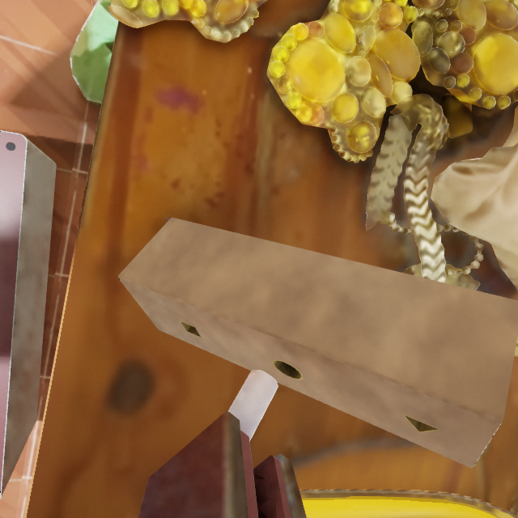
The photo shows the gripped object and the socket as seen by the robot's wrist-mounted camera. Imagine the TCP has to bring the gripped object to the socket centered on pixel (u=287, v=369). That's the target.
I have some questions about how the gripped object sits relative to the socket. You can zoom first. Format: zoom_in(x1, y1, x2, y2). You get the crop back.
zoom_in(170, 280, 340, 450)
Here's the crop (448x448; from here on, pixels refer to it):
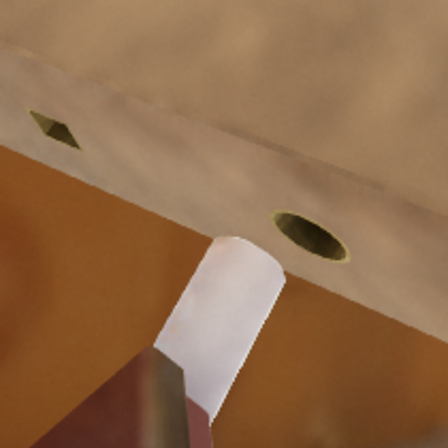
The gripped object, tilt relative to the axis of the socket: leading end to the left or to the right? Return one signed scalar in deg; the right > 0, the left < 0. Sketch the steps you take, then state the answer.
Leading end at (251, 255)
10 mm back along its center line: (195, 358)
If it were straight, that would be at (195, 358)
The difference has a component of 0.3 px to the left
At about 12.02 px/mm, that's 0.3 / 12.02 = 0.0 mm
Its rear end leans asin(0.0 / 10) = 0° that way
Final answer: 0
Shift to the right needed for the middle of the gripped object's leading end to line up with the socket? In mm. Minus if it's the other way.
3.9
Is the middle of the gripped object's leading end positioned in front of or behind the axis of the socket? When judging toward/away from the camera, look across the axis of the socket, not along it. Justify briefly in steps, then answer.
Leading end at (251, 255), socket at (309, 236)
Gap along the axis ≈ 8.4 mm
Pushed straight in, it lands at (294, 177)
Its miss has a component of 43.6 px toward the viewer
Scale that way ≈ 3.55 px/mm
Offset = 43.6 / 3.55 = 12.3 mm
Final answer: In front
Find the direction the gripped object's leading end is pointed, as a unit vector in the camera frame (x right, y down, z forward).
[0.49, -0.71, 0.51]
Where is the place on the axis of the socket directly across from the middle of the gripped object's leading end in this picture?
(271, 309)
